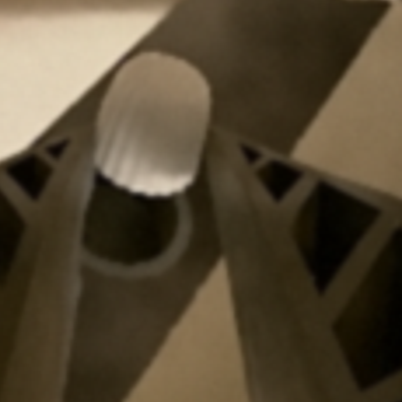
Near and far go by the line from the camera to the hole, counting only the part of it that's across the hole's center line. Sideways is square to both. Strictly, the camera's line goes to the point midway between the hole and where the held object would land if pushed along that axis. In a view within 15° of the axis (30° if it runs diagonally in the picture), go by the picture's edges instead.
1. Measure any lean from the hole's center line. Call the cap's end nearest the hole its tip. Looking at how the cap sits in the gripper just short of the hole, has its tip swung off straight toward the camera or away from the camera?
Its tip has swung 10.6° toward the camera.

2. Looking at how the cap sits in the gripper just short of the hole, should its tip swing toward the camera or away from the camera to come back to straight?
Its tip should swing 10.6° away from the camera.

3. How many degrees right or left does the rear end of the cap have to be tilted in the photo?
8.3° right.
